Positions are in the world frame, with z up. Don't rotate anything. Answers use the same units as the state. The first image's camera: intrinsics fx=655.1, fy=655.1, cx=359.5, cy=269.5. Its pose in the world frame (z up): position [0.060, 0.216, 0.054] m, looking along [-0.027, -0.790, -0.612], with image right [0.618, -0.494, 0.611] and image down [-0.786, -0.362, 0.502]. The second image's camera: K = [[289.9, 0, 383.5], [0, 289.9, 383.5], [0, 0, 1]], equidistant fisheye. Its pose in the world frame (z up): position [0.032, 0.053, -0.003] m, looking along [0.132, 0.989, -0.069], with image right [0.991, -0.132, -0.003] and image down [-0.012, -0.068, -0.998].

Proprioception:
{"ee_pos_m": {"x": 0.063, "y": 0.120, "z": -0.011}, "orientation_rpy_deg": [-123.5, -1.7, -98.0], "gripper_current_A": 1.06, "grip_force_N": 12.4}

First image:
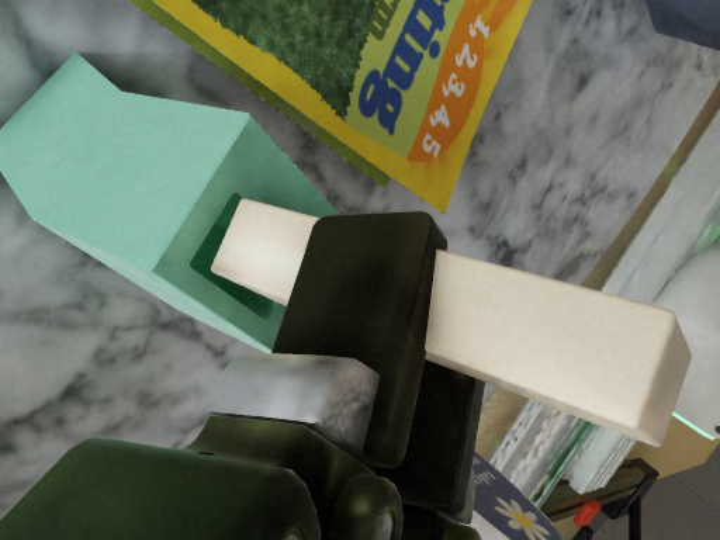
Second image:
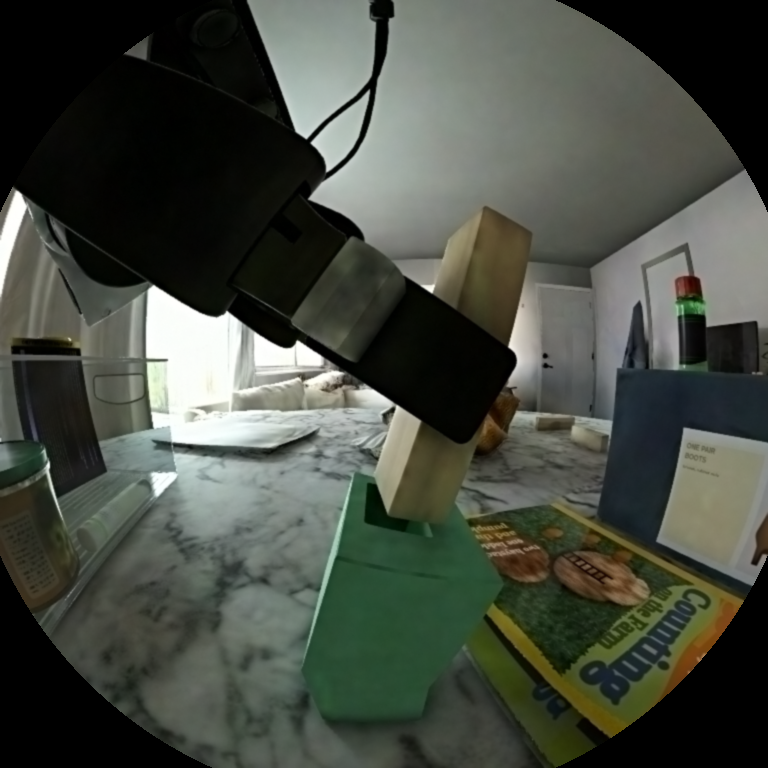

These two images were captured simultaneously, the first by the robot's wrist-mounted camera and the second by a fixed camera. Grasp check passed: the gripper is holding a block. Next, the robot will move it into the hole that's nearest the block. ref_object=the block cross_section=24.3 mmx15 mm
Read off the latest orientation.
[-123.5, -1.7, -98.0]

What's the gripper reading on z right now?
-0.011
